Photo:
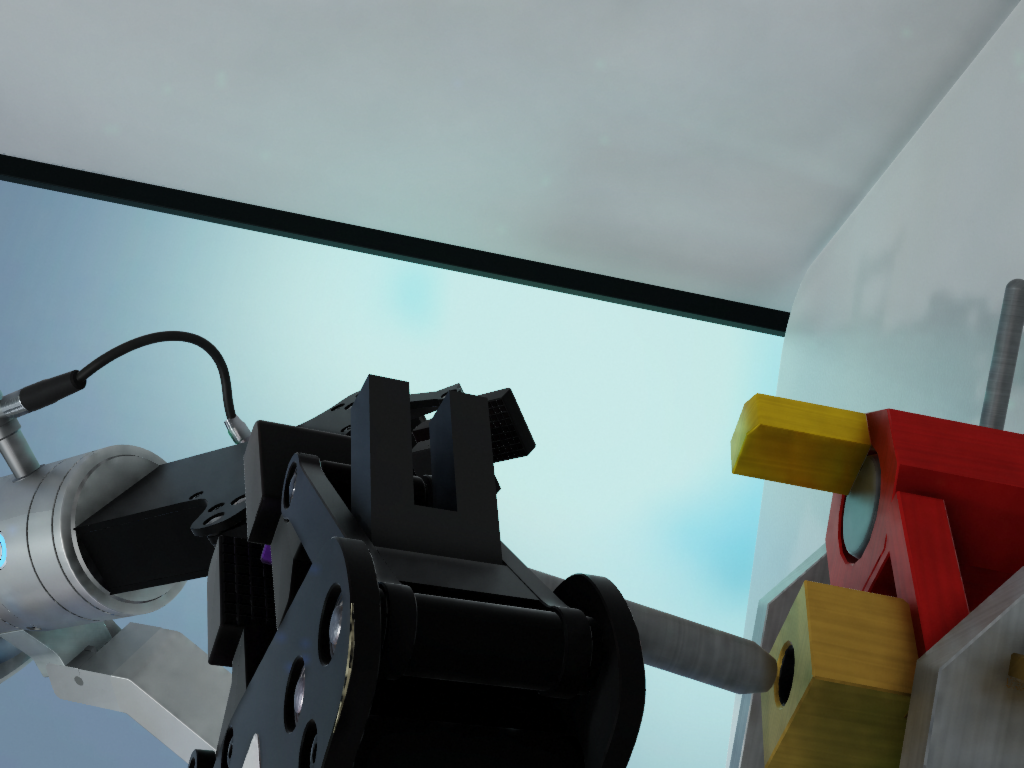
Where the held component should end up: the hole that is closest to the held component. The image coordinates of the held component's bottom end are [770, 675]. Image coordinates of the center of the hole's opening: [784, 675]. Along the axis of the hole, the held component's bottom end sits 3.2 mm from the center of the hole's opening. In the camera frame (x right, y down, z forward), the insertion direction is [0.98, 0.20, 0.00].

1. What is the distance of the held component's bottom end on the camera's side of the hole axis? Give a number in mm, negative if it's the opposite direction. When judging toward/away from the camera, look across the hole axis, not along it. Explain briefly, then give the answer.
Leading end at [770, 675], hole at [784, 675]
Gap along the axis ≈ 3.2 mm
Pushed straight in, it lands at [791, 679]
Its miss has a component of 7.5 px towards the camera
Scale that way ≈ 1.78 px/mm
Offset = 7.5 / 1.78 = 4.2 mm
=> 4.2
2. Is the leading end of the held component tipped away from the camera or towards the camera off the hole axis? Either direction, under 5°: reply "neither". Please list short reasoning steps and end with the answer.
If it were straight, the held component would be seen about 76° from end-on
It's seen about 67° from end-on
Its back end leans 76 - 67 = 9° towards the camera, so its leading end points away from the camera
=> Away
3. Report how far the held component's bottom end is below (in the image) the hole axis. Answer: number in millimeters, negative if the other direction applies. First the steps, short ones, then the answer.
Leading end at [770, 675], hole at [784, 675]
Gap along the axis ≈ 3.2 mm
Pushed straight in, it lands at [791, 679]
Its miss has a component of 3.2 px down in the image
Scale that way ≈ 6.82 px/mm
Offset = 3.2 / 6.82 = 0.5 mm
=> 0.5
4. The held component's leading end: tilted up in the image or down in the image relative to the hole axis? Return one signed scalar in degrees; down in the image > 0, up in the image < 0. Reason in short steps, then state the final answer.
Leading end at [770, 675]
10 mm back along its center line: [708, 655]
If it were straight, that would be at [704, 662]
The difference has a component of 7.6 px up in the image
At about 6.92 px/mm, that's 7.6 / 6.92 = 1.1 mm
Its back end leans asin(1.1 / 10) = 6° that way, so its leading end points down in the image
=> 6
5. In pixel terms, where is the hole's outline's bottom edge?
[780, 705]
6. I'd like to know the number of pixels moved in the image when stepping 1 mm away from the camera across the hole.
1.7
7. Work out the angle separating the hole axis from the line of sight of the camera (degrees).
75°
